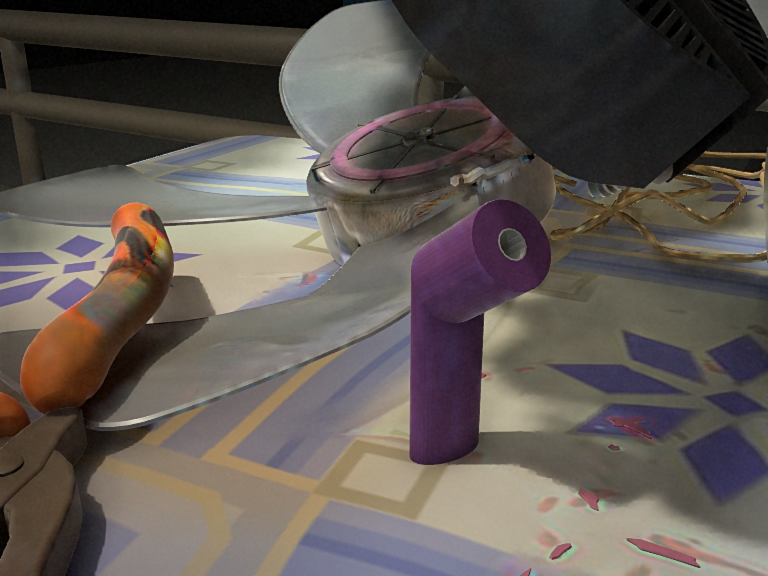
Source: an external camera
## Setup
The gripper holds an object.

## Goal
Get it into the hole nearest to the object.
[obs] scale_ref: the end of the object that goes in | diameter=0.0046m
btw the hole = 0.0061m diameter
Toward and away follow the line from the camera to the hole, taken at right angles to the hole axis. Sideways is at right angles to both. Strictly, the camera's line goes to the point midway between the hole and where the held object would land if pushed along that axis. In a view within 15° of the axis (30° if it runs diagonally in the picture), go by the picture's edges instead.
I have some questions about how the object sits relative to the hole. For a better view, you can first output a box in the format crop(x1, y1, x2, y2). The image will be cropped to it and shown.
crop(490, 130, 660, 300)
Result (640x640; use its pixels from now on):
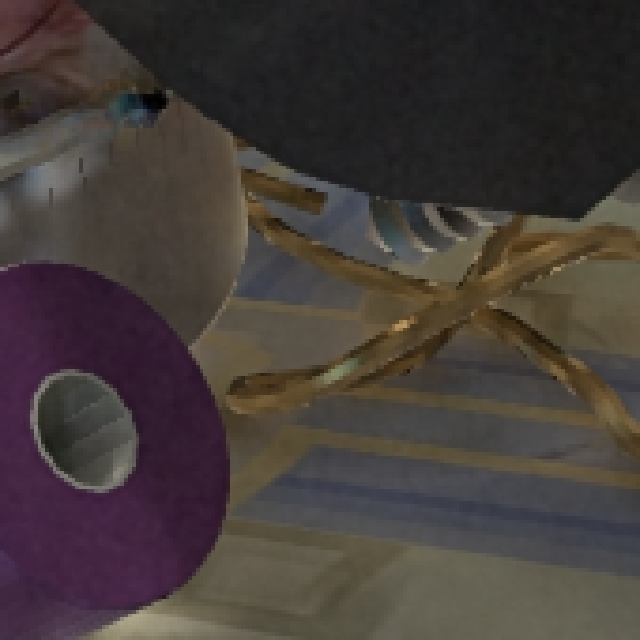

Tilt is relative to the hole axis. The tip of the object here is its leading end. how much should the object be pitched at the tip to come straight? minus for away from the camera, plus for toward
-11°

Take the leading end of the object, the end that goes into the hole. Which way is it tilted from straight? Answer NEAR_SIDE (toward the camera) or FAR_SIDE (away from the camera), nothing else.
NEAR_SIDE

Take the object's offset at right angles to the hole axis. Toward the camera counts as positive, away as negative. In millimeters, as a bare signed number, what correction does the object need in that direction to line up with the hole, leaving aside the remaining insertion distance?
7.6

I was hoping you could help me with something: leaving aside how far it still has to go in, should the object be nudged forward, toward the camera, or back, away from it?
forward

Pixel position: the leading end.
(366, 238)

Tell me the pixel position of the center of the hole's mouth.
(84, 430)

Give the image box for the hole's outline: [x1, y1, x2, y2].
[36, 374, 132, 486]

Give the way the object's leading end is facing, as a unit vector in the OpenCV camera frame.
[-0.62, 0.31, 0.72]

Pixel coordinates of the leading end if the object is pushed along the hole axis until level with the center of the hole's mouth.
(164, 355)
